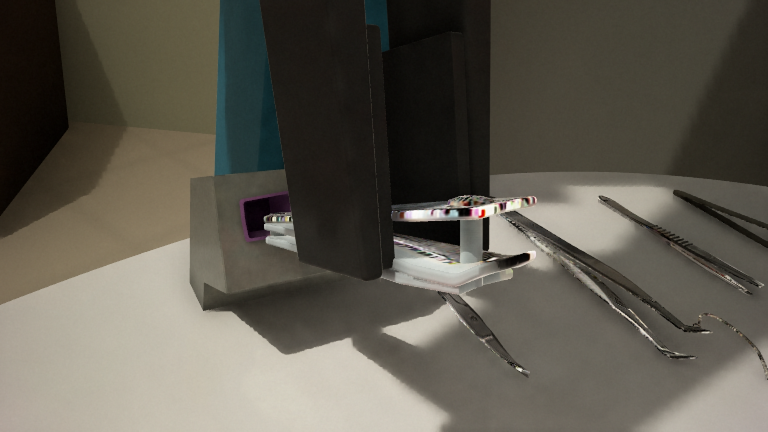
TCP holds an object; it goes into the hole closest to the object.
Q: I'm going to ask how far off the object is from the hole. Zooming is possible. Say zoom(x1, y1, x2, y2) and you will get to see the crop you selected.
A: zoom(200, 180, 310, 290)
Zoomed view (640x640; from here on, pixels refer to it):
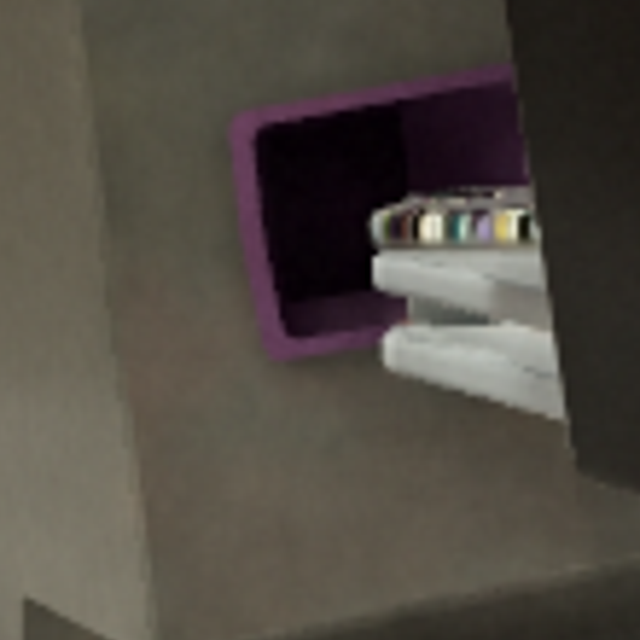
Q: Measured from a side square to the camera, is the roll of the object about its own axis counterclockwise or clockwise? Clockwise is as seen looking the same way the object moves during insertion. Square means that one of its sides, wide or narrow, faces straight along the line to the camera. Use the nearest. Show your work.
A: Across its leading end, its midline runs from (424, 189) to (435, 352)
Square to the camera, that would run from (438, 190) to (420, 352)
So it's rolled about 11° counterclockwise
So: Counterclockwise
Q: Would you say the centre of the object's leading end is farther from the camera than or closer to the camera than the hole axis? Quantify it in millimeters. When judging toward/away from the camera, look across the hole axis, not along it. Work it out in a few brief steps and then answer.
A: Leading end at (429, 271), hole at (401, 207)
Gap along the axis ≈ 2.7 mm
Pushed straight in, it lands at (407, 268)
Its miss has a component of 13.3 px farther from the camera
Scale that way ≈ 20.62 px/mm
Offset = 13.3 / 20.62 = 0.6 mm
So: Farther, 0.6 mm
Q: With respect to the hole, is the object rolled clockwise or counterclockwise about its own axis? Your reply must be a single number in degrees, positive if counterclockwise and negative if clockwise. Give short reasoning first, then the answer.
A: Across its leading end, its midline runs from (424, 189) to (435, 352)
Matched to the hole, that would run from (420, 190) to (438, 352)
So it's rolled about 3° clockwise
So: -3
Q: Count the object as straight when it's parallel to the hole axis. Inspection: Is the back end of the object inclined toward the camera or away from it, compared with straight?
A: The back end is inclined 6° away from the camera.
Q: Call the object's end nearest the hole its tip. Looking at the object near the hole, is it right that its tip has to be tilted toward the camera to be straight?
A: No
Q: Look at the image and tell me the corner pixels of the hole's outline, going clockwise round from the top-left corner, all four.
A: (248, 111), (520, 79), (545, 299), (276, 342)
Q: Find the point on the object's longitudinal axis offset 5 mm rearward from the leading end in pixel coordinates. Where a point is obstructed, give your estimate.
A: (481, 276)
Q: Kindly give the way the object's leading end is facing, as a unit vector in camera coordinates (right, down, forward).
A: [-0.62, -0.03, 0.78]
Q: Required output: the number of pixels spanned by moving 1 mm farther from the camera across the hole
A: 20.7
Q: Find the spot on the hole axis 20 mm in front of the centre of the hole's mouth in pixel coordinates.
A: (578, 222)
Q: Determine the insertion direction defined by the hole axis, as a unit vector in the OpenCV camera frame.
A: [-0.54, -0.03, 0.84]
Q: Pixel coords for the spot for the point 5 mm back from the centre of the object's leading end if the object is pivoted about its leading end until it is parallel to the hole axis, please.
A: (471, 276)
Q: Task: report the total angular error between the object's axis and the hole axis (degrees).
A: 6°
